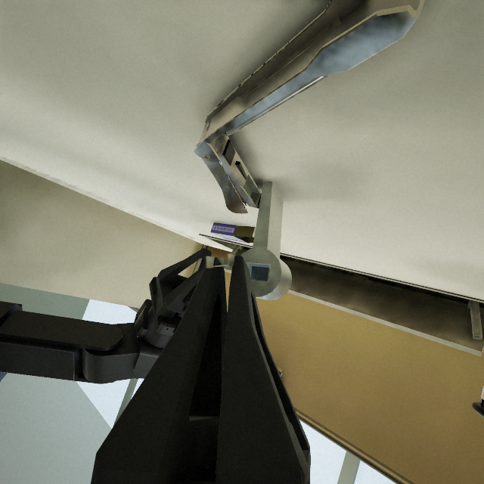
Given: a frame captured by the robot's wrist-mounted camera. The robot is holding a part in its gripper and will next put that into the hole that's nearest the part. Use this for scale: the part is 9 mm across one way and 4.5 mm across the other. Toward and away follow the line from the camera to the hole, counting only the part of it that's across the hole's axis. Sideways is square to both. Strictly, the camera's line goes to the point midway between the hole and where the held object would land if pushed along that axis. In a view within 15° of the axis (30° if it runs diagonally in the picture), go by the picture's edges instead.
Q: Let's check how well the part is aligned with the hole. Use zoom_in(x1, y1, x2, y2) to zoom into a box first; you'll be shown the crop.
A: zoom_in(180, 180, 300, 300)
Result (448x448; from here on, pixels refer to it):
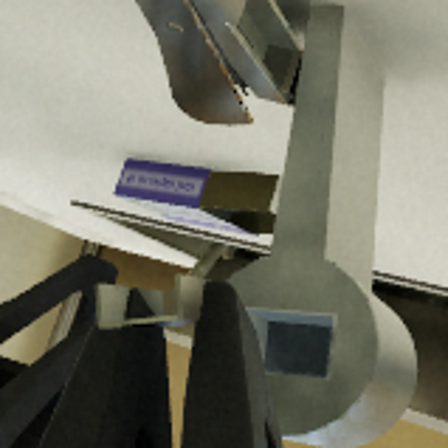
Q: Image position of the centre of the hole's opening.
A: (286,343)
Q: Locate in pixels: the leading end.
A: (194,305)
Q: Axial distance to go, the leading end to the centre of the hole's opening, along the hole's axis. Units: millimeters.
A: 35.6 mm
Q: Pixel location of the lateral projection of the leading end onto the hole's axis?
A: (208,305)
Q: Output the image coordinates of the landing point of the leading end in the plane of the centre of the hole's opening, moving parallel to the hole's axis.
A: (274,343)
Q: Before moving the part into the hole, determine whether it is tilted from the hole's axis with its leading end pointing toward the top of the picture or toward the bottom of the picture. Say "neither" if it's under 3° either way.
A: up
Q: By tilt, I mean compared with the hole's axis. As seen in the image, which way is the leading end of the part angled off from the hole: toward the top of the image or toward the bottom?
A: top
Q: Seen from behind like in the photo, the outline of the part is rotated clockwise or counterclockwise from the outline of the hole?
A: counterclockwise
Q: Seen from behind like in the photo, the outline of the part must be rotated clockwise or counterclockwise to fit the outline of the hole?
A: clockwise
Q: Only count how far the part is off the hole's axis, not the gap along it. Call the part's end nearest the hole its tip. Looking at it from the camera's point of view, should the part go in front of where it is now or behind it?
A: front
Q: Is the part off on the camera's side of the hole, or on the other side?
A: the other side
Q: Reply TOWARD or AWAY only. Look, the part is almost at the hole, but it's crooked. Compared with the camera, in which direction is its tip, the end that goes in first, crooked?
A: AWAY
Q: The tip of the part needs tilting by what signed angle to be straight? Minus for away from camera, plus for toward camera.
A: +10°
